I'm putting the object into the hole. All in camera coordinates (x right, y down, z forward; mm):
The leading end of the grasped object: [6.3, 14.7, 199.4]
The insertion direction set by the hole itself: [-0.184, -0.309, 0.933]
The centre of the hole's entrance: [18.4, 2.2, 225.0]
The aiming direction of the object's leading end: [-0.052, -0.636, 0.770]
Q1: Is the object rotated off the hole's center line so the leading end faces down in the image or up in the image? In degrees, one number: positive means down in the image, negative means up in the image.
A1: -21

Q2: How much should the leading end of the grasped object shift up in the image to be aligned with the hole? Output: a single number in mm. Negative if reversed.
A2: 3.8

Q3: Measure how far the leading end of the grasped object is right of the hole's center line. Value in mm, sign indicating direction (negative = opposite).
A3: -17.1

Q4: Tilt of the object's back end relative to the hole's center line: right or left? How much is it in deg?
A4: left, 7°
